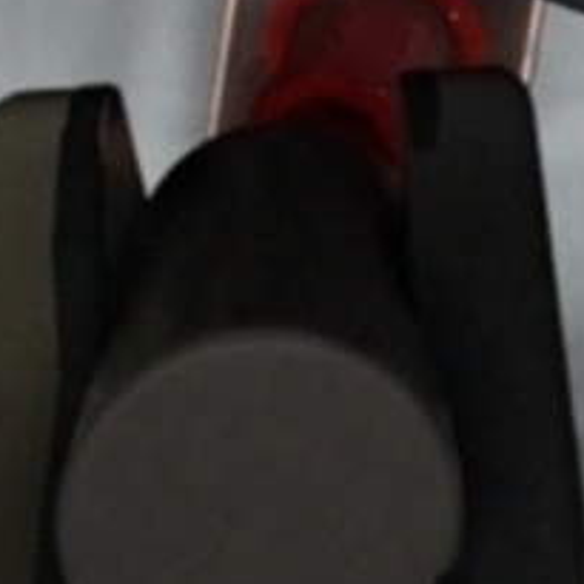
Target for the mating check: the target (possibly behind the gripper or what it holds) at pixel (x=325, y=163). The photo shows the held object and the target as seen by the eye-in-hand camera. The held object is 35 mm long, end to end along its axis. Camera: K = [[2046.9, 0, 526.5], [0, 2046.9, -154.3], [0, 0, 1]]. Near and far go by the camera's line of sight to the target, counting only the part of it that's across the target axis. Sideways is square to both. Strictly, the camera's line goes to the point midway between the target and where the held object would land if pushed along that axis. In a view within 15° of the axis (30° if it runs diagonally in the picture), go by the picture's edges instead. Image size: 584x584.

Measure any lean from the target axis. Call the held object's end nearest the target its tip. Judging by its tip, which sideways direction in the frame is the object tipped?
Left

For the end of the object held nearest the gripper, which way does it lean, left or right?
right

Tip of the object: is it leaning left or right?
Left.

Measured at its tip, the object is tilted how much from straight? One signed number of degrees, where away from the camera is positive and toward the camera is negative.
+3°

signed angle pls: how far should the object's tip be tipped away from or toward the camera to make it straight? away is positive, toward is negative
-3°

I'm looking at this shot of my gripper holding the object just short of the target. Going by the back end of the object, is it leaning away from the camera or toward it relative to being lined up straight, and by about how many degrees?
Toward the camera, 3°
